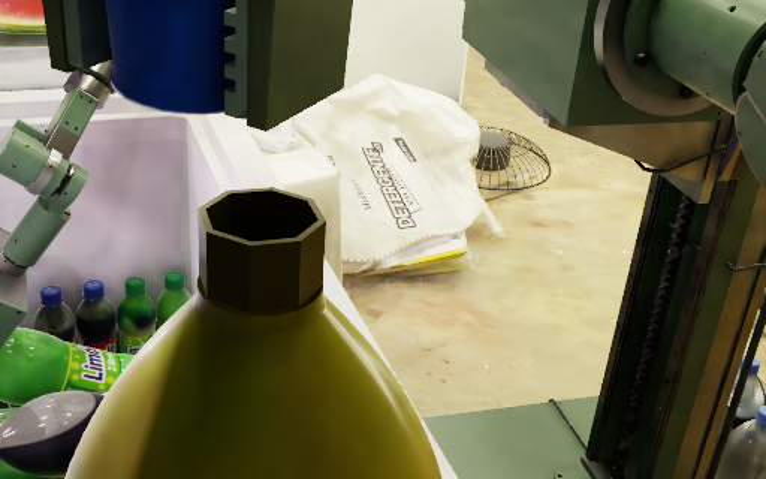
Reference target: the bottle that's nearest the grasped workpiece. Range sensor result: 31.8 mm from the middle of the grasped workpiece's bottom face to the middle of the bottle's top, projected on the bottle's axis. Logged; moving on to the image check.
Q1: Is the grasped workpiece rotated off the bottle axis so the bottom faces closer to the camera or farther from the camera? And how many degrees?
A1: 6° farther

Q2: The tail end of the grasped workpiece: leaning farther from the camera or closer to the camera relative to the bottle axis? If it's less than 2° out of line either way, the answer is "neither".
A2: Closer

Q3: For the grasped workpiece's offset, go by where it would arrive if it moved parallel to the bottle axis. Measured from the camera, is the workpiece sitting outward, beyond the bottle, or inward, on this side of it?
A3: Inward

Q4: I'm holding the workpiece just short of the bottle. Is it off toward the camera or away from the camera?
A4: It's off toward the camera.

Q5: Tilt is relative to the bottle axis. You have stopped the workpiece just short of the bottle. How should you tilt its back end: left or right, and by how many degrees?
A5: Right, 3°
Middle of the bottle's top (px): (262, 214)
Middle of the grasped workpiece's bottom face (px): (206, 72)
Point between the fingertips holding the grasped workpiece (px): (199, 73)
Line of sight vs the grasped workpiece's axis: 66°
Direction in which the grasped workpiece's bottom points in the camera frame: [-0.04, 0.82, 0.57]
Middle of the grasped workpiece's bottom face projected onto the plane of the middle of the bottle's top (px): (208, 236)
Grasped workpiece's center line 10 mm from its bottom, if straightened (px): (205, 13)
